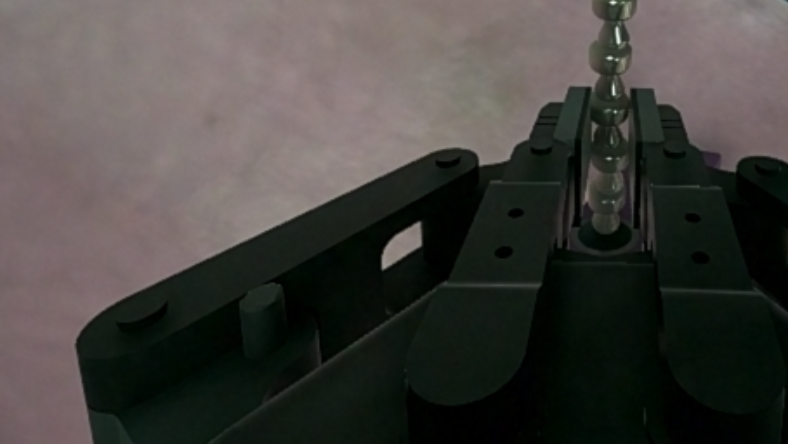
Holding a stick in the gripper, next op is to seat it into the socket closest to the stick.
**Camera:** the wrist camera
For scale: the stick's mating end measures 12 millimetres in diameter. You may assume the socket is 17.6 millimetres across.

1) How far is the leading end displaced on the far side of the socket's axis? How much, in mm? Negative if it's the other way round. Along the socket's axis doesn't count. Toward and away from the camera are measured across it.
-0.2
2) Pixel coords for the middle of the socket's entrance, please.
(605, 234)
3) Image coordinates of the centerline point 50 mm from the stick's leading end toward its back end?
(608, 95)
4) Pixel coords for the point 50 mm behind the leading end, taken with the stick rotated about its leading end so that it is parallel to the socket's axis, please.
(608, 73)
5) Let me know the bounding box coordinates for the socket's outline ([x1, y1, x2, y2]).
[577, 218, 632, 251]
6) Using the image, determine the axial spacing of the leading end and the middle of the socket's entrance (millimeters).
3.2 mm
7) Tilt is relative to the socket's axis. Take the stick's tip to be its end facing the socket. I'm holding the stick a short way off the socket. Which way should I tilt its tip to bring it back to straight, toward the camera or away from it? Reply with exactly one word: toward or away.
toward
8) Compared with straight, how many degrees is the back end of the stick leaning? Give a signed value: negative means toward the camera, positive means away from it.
-17°
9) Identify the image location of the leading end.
(605, 225)
